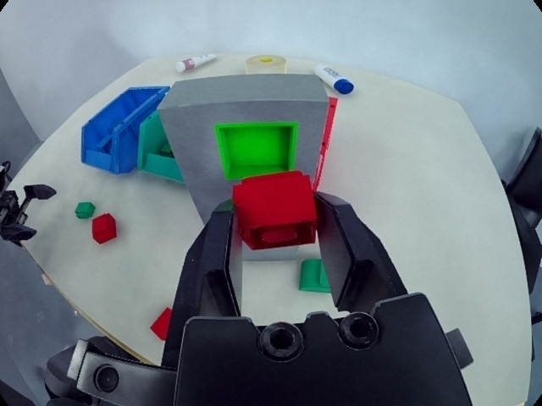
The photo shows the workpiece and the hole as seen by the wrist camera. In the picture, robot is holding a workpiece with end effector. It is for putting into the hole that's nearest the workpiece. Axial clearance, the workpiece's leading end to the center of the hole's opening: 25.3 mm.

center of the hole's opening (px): x=257, y=153
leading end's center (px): x=275, y=189
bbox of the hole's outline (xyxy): [218, 125, 293, 177]
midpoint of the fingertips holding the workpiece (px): x=274, y=204
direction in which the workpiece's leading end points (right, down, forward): [-0.06, -0.89, 0.46]
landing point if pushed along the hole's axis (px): x=273, y=152
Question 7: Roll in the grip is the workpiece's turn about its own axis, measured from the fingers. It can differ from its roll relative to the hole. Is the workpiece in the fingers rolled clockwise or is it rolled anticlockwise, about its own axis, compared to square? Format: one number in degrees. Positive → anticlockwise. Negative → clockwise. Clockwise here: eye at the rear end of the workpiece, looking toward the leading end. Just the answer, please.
9
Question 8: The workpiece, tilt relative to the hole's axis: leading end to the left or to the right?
left
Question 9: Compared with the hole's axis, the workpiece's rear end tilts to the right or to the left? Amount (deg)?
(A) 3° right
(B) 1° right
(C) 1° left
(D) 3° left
A
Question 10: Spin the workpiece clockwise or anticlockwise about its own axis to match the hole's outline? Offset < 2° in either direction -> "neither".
clockwise
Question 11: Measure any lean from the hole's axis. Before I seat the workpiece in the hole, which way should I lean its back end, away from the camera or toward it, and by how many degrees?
Toward the camera, by 9 degrees.
